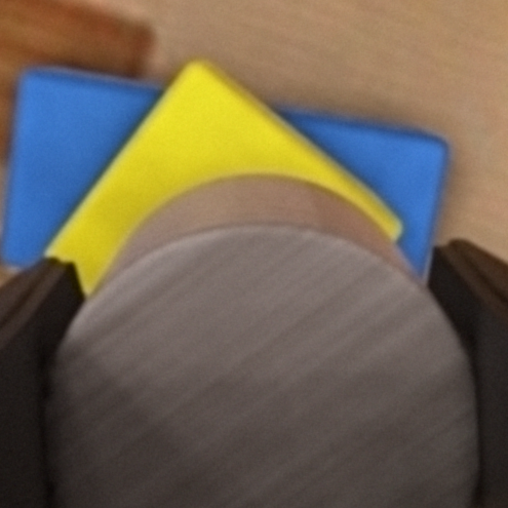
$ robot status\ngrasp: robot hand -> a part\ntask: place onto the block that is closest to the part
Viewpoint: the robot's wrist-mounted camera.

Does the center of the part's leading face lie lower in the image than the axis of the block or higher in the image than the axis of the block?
lower
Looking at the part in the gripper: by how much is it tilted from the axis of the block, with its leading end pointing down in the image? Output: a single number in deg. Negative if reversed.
-1
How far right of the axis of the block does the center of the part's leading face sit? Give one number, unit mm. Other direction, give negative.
3.9
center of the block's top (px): [223, 244]
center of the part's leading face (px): [258, 334]
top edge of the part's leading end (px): [258, 172]
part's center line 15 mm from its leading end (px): [260, 382]
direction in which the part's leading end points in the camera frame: [-0.01, -0.22, 0.97]
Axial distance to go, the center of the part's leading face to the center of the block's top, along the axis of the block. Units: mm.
Can't tell exactly from nearly end-on: roughly 24 to 38 mm. A side view would help.
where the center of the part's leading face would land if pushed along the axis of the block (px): [255, 270]
